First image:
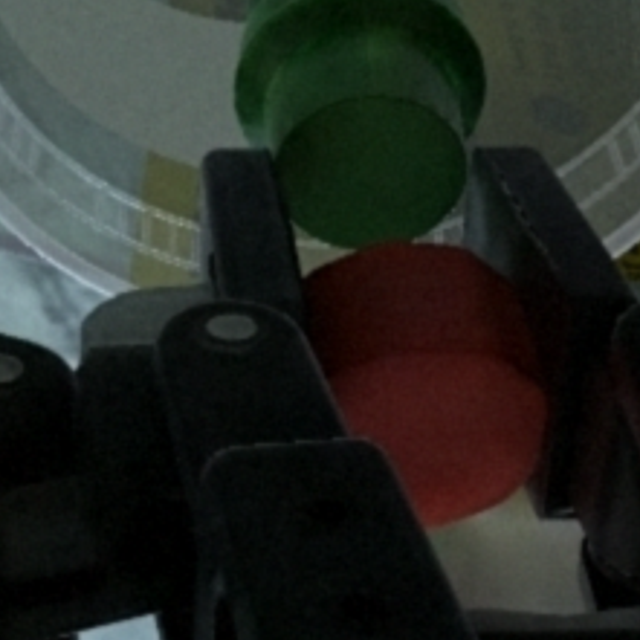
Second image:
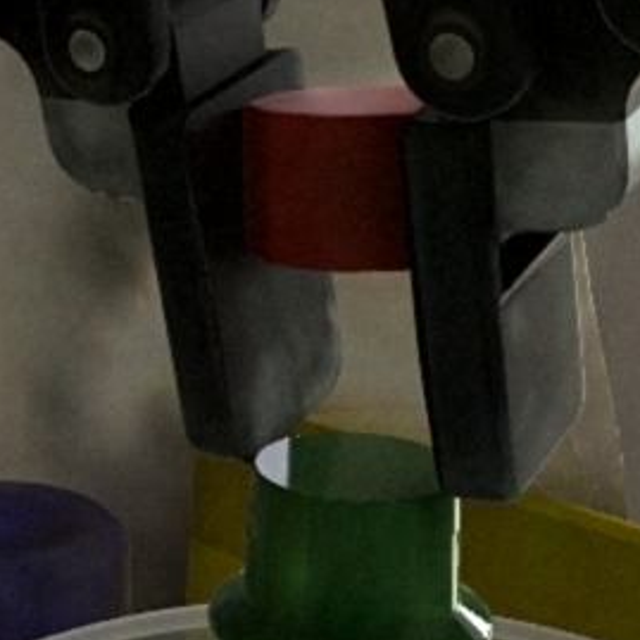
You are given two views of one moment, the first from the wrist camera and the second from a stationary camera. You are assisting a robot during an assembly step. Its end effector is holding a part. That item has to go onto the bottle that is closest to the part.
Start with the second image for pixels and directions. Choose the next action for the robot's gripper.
Swing the part's back end 5° right, pivoting on its leading end. Move the part 3.1 mm closer to the camera. Then guide it straight on.
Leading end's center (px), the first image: (394, 334)
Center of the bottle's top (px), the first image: (369, 176)
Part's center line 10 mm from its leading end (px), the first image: (412, 408)
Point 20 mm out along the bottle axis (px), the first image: (383, 305)
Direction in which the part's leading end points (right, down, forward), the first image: [-0.03, -0.59, 0.81]
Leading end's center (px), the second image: (370, 247)
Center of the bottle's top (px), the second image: (357, 464)
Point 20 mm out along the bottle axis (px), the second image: (368, 264)
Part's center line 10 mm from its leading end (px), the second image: (367, 144)
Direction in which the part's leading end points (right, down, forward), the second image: [0.03, 0.98, 0.19]
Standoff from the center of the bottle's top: 21.0 mm
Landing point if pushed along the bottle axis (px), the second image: (358, 454)
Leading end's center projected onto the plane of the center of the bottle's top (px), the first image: (378, 198)
